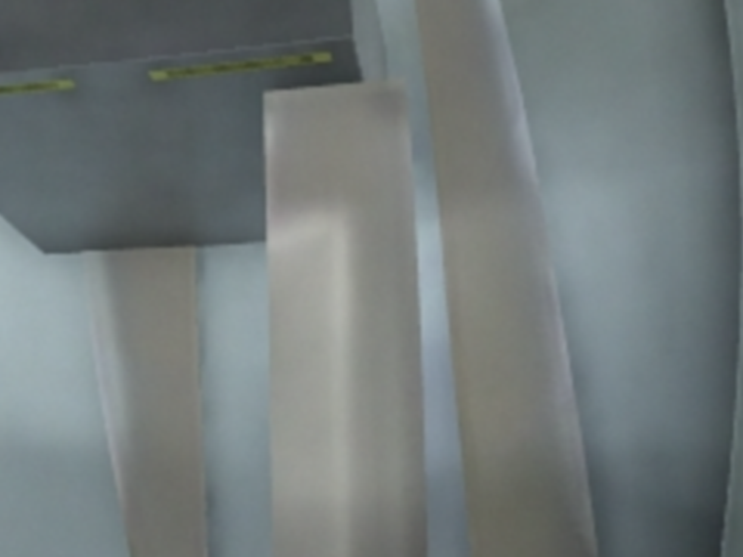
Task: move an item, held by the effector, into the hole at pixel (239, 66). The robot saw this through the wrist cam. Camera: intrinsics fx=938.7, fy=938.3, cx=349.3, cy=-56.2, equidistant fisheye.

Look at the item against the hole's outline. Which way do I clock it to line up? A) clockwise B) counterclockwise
B

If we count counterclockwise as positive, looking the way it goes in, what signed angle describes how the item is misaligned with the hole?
-5°

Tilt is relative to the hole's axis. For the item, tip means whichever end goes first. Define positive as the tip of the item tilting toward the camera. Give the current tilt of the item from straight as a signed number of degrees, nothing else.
6

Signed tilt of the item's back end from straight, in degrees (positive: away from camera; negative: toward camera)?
+6°

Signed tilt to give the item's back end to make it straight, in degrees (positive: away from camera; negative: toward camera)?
-6°

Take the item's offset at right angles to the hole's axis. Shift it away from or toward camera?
Toward

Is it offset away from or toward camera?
Away

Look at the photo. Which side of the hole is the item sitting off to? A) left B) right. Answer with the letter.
B

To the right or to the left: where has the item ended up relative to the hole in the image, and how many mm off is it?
To the right, 16.4 mm
